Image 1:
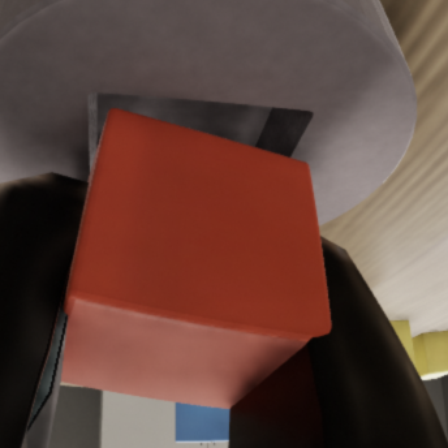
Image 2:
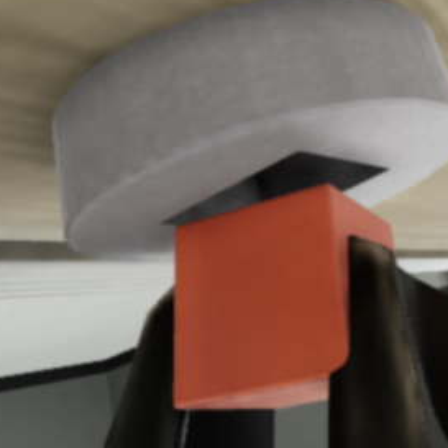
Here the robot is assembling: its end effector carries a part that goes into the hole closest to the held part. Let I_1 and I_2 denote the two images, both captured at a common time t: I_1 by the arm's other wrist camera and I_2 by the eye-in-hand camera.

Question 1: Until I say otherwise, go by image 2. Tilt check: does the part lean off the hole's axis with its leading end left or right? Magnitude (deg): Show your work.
Leading end at [289, 224]
20 mm back along its center line: [299, 341]
If it were straight, that would be at [319, 338]
The difference has a component of 20.0 px left
At about 6.08 px/mm, that's 20.0 / 6.08 = 3.3 mm
Its rear end leans asin(3.3 / 20) = 9° that way, so its leading end points right
Answer: Right, 9°

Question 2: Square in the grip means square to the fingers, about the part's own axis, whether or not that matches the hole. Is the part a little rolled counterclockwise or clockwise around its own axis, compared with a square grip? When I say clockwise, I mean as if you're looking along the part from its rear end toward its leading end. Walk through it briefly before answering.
Across its leading end, its midline runs from [220, 243] to [363, 204]
Square in the fingers, that would run from [224, 245] to [359, 202]
So it's rolled about 6° clockwise
Answer: Clockwise

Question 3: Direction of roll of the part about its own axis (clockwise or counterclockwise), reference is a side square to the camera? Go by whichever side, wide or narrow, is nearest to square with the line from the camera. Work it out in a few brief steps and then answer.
Across its leading end, its midline runs from [220, 243] to [363, 204]
Square to the camera, that would run from [207, 233] to [368, 215]
So it's rolled about 26° counterclockwise
Answer: Counterclockwise

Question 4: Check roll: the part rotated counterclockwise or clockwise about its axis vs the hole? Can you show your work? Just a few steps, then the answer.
Across its leading end, its midline runs from [220, 243] to [363, 204]
Matched to the hole, that would run from [228, 246] to [355, 200]
So it's rolled about 10° clockwise
Answer: Clockwise

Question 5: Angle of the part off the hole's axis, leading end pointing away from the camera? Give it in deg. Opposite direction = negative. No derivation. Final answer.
5

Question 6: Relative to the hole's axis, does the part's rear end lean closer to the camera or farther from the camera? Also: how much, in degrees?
Closer, 5°

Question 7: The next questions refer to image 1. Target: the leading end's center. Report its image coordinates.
[182, 196]

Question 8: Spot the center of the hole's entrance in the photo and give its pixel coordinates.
[188, 164]

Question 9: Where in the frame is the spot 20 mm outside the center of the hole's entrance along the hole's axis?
[190, 284]

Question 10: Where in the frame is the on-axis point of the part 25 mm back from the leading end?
[171, 348]

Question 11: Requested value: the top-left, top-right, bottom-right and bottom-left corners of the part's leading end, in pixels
[110, 103], [310, 161], [232, 262], [75, 225]

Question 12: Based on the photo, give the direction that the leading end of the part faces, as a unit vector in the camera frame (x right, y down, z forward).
[0.07, -0.73, 0.68]

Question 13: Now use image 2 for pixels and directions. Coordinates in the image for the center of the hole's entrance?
[281, 195]

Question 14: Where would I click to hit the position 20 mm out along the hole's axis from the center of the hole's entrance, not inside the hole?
[310, 306]

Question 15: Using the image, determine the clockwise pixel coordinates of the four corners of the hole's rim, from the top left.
[157, 224], [298, 150], [391, 168], [268, 227]

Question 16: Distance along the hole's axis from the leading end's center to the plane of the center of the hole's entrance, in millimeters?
5.2 mm

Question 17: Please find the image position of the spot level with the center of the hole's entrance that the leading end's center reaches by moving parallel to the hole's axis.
[282, 197]

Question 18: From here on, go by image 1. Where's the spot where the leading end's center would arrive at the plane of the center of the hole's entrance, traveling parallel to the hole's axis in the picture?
[181, 168]

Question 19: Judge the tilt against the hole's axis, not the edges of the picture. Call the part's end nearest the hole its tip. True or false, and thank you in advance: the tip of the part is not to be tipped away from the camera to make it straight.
True

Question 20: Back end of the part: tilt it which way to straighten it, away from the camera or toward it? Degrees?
Away from the camera, 10°
